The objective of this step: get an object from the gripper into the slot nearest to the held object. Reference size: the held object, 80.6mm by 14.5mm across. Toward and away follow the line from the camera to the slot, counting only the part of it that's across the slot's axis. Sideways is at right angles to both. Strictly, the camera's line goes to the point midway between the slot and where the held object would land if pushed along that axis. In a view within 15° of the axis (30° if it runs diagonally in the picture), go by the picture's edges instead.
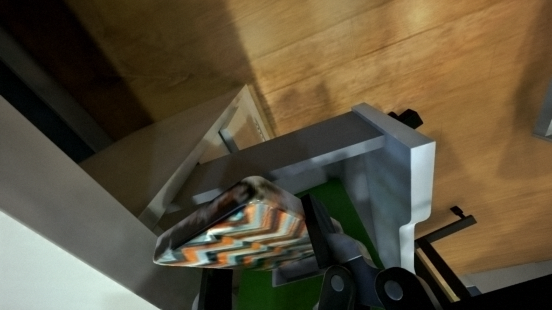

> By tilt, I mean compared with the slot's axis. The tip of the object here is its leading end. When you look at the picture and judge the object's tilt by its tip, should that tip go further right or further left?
The tip should go further left.
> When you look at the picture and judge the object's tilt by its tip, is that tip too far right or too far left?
The tip is too far right.
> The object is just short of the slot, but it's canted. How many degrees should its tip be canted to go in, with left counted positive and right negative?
+19°
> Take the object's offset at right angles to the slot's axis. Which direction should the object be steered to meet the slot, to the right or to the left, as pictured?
It should be steered to the left.
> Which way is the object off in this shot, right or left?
It's off to the right.
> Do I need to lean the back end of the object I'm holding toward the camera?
No.
